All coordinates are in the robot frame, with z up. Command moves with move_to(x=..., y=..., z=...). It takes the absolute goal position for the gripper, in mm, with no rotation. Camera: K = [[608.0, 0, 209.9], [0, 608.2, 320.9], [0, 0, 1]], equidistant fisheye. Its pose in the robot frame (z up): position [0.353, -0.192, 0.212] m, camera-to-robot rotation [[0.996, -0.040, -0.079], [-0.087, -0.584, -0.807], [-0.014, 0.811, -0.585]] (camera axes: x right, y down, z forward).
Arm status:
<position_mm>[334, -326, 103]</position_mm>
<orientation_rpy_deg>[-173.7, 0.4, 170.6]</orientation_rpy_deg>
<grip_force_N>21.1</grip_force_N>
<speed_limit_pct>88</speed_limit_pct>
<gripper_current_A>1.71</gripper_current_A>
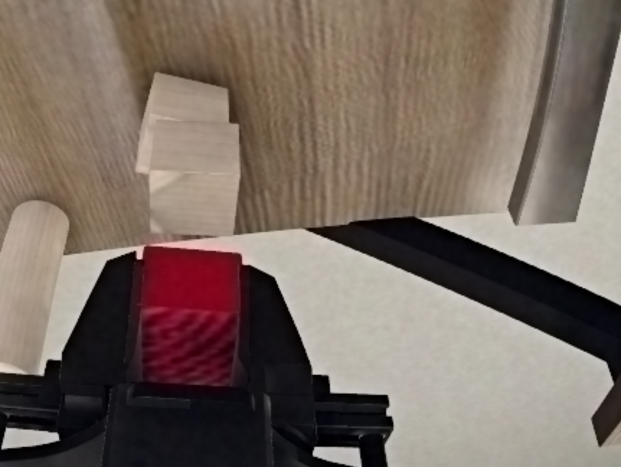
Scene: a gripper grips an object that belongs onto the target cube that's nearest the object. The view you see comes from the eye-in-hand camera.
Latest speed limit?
88%
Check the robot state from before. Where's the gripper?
[334, -326, 103]
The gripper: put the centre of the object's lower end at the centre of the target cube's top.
move_to(x=334, y=-326, z=66)
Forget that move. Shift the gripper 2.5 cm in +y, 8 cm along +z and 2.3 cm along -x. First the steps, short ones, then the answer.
Now at [334, -326, 103]
Move by [-23, 25, 80]
x: 334 - 23 = 311
y: -326 + 25 = -301
z: 103 + 80 = 183
=> move_to(x=311, y=-301, z=183)
